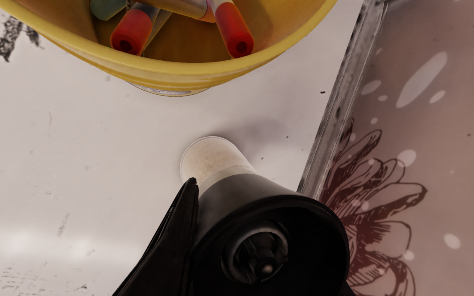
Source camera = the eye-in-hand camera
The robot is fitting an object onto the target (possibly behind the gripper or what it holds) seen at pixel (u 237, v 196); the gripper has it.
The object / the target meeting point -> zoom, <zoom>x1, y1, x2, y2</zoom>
<zoom>130, 96, 330, 296</zoom>
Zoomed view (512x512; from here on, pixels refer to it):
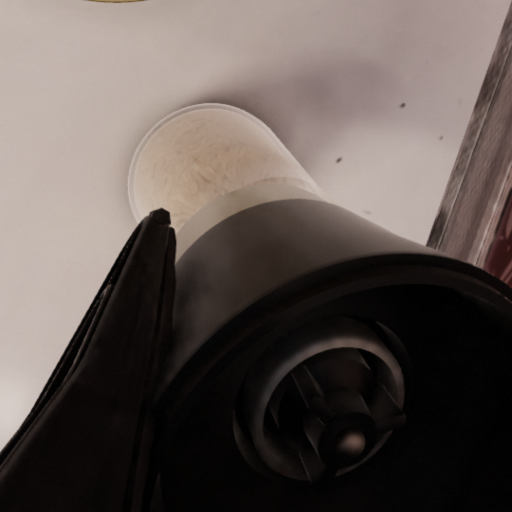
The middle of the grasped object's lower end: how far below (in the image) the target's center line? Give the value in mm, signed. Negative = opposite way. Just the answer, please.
1.8
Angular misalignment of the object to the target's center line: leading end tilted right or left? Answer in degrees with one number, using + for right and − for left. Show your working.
Leading end at x=262, y=283
50 mm back along its center line: x=354, y=452
If it were straight, that would be at x=365, y=425
The difference has a component of 10.6 px left
At about 6.71 px/mm, that's 10.6 / 6.71 = 1.6 mm
Its rear end leans asin(1.6 / 50) = 2° that way, so its leading end points right
So: 2
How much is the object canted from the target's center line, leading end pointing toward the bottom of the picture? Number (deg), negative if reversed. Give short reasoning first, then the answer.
Leading end at x=262, y=283
50 mm back along its center line: x=354, y=452
If it were straight, that would be at x=365, y=425
The difference has a component of 25.2 px toward the bottom of the picture
At about 6.57 px/mm, that's 25.2 / 6.57 = 3.8 mm
Its rear end leans asin(3.8 / 50) = 4° that way, so its leading end points toward the top of the picture
So: -4
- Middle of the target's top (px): x=276, y=256
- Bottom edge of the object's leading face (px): x=260, y=374
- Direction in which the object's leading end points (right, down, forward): [-0.28, -0.21, 0.94]
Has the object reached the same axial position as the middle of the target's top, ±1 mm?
No
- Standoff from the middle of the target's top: 9.9 mm
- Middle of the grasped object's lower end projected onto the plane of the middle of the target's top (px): x=250, y=266
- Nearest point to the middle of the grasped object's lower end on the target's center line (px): x=289, y=271
